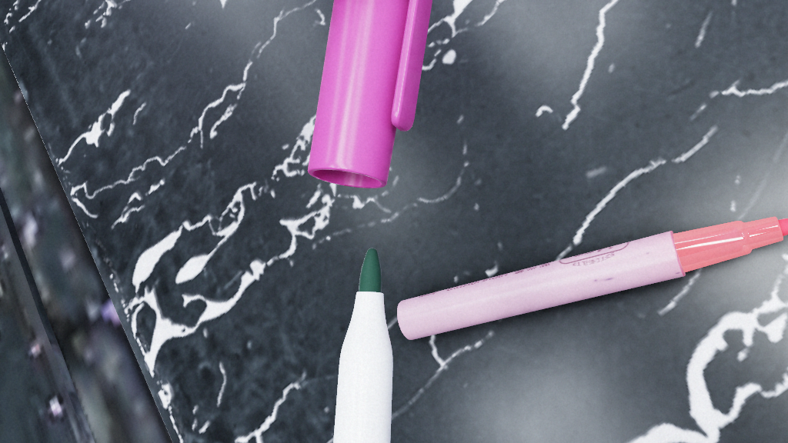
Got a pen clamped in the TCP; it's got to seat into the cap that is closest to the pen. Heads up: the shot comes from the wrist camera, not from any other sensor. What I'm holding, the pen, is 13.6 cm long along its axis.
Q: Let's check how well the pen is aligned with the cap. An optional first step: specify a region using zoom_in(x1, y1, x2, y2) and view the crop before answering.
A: zoom_in(170, 103, 510, 443)
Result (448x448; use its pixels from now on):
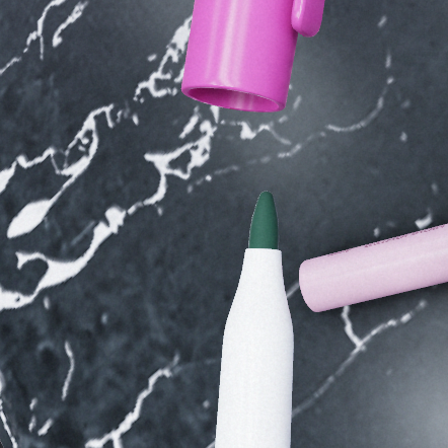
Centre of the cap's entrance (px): (233, 99)
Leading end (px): (266, 190)
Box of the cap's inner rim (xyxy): [188, 88, 278, 110]
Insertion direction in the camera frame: [0.15, -0.98, 0.14]
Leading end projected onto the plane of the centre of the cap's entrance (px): (275, 131)
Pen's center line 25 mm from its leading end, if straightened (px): (233, 409)
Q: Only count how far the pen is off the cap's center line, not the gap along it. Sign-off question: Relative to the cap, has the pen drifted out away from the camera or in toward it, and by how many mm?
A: Out away from the camera, 15 mm
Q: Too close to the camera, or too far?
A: Too far.
